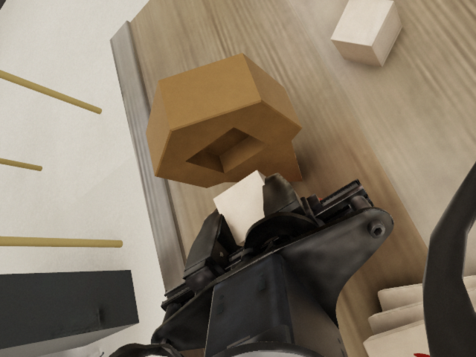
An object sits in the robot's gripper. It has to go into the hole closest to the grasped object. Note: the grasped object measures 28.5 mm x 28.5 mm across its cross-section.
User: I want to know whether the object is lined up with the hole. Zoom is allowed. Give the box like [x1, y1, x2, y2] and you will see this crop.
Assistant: [150, 80, 330, 260]
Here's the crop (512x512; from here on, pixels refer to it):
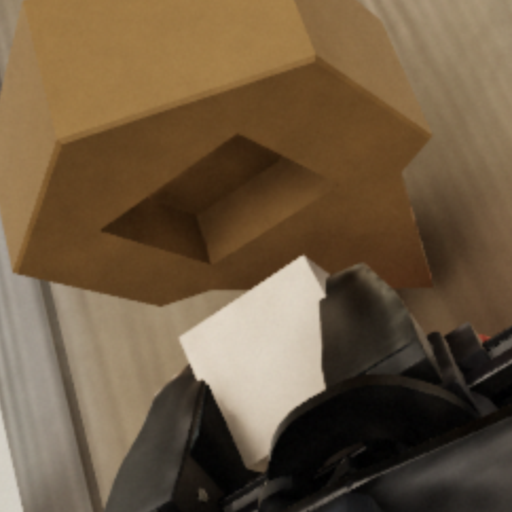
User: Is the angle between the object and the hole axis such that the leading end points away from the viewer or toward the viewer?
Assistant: away
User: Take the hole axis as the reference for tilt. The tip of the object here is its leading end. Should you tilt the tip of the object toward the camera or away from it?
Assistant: toward
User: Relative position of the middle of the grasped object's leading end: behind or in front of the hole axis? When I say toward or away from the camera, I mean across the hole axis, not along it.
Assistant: behind
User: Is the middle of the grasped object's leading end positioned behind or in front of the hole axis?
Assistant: behind
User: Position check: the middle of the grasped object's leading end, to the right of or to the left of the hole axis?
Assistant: right
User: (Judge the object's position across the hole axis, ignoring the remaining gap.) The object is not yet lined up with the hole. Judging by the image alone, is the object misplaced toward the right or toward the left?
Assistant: Toward the right
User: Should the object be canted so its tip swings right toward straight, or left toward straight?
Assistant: Right
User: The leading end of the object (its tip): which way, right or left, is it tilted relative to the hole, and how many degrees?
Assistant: Left, 8°
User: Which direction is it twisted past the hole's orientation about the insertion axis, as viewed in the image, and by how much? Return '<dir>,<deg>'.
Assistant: clockwise,11
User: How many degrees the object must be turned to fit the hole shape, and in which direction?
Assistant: 11° counterclockwise
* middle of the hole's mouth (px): [223, 206]
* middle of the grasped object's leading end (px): [271, 314]
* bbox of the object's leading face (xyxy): [177, 253, 357, 366]
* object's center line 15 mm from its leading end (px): [304, 379]
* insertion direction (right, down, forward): [-0.28, -0.87, 0.40]
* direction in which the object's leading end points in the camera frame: [-0.40, -0.80, 0.45]
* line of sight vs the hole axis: 62°
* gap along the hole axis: 14 mm
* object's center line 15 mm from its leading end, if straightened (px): [294, 385]
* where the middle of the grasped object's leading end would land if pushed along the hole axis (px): [251, 255]
